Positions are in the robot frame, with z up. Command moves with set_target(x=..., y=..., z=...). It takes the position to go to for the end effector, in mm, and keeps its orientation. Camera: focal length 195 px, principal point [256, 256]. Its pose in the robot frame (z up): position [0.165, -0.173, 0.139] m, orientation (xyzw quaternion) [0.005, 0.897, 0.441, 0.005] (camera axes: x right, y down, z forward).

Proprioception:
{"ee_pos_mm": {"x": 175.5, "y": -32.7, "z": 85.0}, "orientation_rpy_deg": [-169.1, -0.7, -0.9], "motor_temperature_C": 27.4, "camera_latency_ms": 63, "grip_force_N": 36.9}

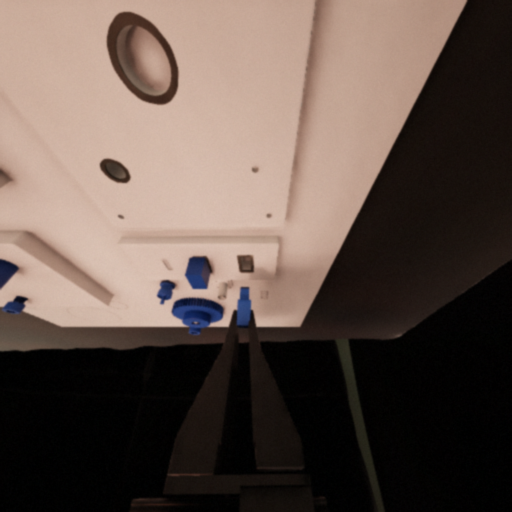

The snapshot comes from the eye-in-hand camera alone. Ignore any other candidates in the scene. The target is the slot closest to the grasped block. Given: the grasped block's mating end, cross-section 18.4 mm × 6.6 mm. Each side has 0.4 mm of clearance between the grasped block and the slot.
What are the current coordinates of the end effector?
{"x": 175.5, "y": -32.7, "z": 85.0}
